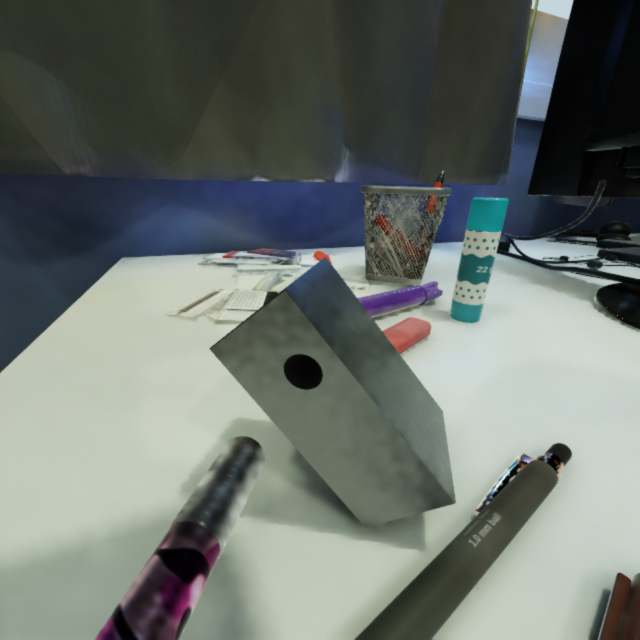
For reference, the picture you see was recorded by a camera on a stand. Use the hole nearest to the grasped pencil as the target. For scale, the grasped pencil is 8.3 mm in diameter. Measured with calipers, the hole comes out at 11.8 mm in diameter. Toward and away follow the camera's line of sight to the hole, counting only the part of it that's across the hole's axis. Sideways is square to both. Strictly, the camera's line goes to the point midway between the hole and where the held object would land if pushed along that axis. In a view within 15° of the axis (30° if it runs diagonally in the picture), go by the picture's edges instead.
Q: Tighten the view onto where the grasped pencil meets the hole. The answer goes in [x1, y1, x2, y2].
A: [100, 280, 410, 590]
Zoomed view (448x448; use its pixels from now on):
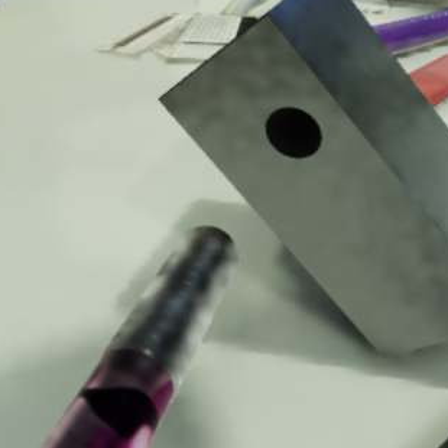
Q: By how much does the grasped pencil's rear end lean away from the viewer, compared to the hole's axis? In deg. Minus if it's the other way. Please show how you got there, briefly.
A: If it were straight, the grasped pencil would be seen about 53° from end-on
It's seen about 45° from end-on
Its rear end leans 53 - 45 = 8° toward the viewer, so its leading end points away from the viewer
So: -8
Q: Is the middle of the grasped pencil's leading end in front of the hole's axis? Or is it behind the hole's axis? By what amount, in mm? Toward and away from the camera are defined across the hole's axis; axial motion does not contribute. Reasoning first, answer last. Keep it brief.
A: Leading end at (211, 247), hole at (293, 133)
Gap along the axis ≈ 32.5 mm
Pushed straight in, it lands at (288, 125)
Its miss has a component of 4.3 px toward the viewer
Scale that way ≈ 4.07 px/mm
Offset = 4.3 / 4.07 = 1.1 mm
So: 1.1 mm in front
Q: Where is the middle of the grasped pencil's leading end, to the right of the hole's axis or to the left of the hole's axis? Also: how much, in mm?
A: 1.6 mm left
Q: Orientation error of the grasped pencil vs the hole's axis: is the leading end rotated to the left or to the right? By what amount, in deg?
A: 2 degrees left
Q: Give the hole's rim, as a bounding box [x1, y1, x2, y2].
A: [265, 107, 321, 158]
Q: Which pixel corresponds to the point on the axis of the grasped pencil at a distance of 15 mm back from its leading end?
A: (154, 347)
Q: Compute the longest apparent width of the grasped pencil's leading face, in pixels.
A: 61
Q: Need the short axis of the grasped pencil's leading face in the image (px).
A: 48
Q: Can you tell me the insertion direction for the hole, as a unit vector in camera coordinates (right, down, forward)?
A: [0.26, -0.37, 0.89]
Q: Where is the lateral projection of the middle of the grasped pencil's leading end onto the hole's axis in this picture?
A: (218, 258)
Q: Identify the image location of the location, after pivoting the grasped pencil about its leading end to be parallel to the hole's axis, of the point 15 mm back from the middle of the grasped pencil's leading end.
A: (143, 355)
